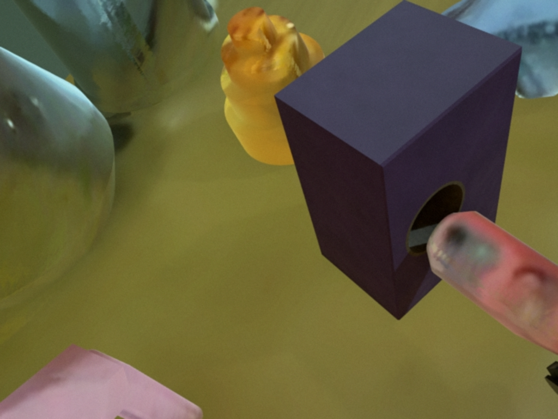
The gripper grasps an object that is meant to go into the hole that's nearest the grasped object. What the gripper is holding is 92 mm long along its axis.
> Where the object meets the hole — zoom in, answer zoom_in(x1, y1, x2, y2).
zoom_in(318, 120, 558, 360)
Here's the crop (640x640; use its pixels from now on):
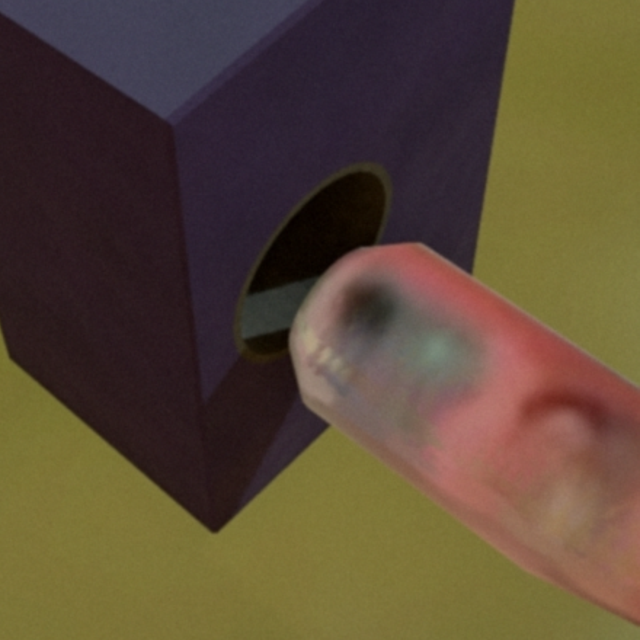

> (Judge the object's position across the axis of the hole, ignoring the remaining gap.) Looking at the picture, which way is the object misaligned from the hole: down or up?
Down

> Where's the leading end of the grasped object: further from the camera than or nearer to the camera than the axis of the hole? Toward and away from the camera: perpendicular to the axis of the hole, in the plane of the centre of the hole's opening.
Further

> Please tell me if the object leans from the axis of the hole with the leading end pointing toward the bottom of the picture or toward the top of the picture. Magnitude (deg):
Up, 1.2 degrees
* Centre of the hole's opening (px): (315, 264)
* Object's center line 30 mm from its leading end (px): (566, 472)
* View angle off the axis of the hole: 68.0 degrees
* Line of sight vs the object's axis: 68.9 degrees
